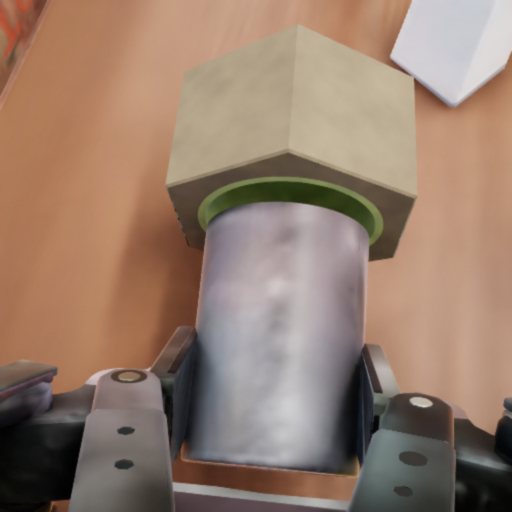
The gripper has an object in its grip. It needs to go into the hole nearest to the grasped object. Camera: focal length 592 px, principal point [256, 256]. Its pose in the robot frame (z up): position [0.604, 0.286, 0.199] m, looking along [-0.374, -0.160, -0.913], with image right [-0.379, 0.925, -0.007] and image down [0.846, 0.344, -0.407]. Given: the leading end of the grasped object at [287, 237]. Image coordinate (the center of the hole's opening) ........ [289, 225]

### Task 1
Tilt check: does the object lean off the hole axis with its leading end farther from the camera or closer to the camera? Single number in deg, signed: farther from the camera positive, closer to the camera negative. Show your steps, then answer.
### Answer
Leading end at [287, 237]
50 mm back along its center line: [272, 422]
If it were straight, that would be at [274, 420]
The difference has a component of 1.8 px farther from the camera
At about 0.62 px/mm, that's 1.8 / 0.62 = 2.9 mm
Its back end leans asin(2.9 / 50) = 3° that way, so its leading end points closer to the camera
Answer: -3
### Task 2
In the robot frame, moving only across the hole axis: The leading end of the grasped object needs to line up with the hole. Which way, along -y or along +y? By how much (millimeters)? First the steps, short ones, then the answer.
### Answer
Move right ≈ 0.4 mm, along [-0.30, 0.95, 0.01]
Move farther from the camera ≈ -3.4 mm, along [0.00, 0.01, -1.00]
y: 0.4 × 0.95 + -3.4 × 0.01 = 0.3 mm
Answer: +y, 0.3 mm
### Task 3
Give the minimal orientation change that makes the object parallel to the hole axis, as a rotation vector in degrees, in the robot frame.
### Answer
[1, -3, 1]
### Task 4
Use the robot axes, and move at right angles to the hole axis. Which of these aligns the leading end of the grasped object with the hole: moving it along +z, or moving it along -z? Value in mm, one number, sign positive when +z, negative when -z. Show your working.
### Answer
Move right ≈ 0.4 mm, along [-0.30, 0.95, 0.01]
Move farther from the camera ≈ -3.4 mm, along [0.00, 0.01, -1.00]
z: 0.4 × 0.01 + -3.4 × -1.0 = 3.4 mm
Answer: 3.4
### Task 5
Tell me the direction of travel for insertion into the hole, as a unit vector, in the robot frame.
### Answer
[-0.95, -0.30, 0.00]
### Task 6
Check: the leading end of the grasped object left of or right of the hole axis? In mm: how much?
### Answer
left, 0.4 mm
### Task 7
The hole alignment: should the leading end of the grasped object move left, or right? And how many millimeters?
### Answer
right, 0.4 mm
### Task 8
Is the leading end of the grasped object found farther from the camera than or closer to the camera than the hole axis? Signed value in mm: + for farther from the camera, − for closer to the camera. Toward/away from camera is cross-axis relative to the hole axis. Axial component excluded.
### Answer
3.4
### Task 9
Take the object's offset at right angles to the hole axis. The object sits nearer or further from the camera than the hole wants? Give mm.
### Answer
Further, 3.4 mm.
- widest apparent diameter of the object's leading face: 162 px
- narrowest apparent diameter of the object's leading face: 63 px
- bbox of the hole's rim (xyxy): [205, 181, 374, 259]
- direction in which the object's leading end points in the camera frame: [0.09, -0.93, 0.35]
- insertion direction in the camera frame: [0.08, -0.91, 0.41]
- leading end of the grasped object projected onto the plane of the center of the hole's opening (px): [287, 231]
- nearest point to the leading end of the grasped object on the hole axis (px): [288, 231]
